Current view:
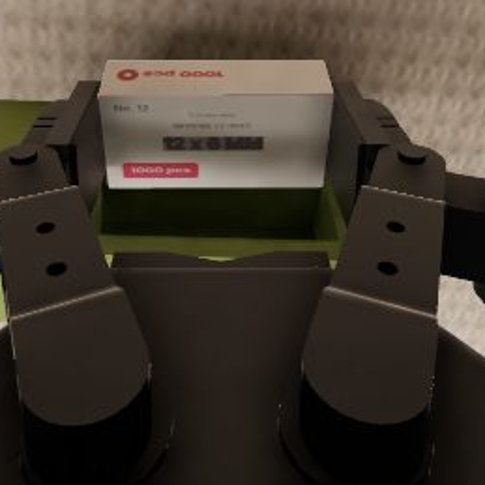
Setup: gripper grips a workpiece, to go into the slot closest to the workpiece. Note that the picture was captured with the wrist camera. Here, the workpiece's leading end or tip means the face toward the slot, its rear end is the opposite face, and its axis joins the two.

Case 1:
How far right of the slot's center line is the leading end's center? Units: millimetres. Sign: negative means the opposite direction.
-0.8
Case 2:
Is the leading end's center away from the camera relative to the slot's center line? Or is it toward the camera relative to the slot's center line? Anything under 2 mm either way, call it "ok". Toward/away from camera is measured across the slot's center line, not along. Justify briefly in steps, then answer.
Leading end at (215, 168), slot at (214, 205)
Gap along the axis ≈ 3.2 mm
Pushed straight in, it lands at (214, 177)
Its miss has a component of 28.5 px away from the camera
Scale that way ≈ 2.8 px/mm
Offset = 28.5 / 2.8 = 10.2 mm
Answer: Away
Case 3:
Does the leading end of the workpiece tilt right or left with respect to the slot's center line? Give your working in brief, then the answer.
Leading end at (215, 168)
20 mm back along its center line: (215, 108)
If it were straight, that would be at (221, 108)
The difference has a component of 5.6 px left
At about 3.97 px/mm, that's 5.6 / 3.97 = 1.4 mm
Its rear end leans asin(1.4 / 20) = 4° that way, so its leading end points right
Answer: Right
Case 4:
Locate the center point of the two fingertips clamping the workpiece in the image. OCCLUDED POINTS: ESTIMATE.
(215, 120)
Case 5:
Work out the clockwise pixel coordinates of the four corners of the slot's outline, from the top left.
(100, 173), (323, 181), (339, 241), (89, 234)
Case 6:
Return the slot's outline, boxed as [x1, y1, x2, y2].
[89, 173, 339, 241]
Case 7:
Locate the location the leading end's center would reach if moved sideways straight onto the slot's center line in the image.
(215, 196)
